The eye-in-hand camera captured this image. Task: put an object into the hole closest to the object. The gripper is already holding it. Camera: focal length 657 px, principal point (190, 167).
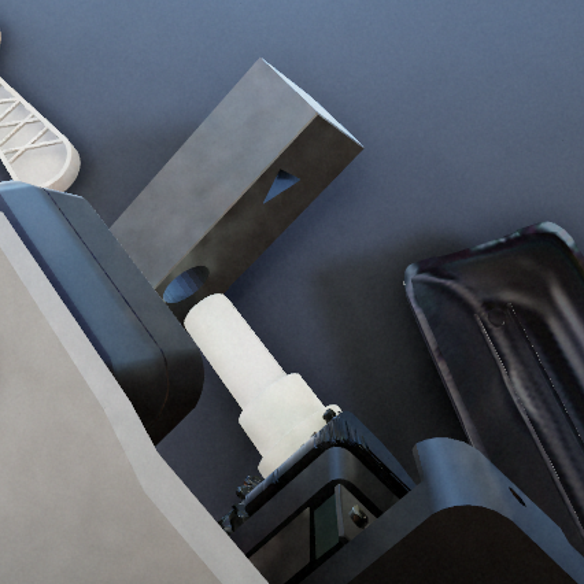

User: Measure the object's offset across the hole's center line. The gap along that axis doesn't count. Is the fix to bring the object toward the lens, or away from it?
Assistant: Toward the lens, 2.0 mm.
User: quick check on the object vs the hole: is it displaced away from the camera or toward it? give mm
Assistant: away from the camera, 2.0 mm
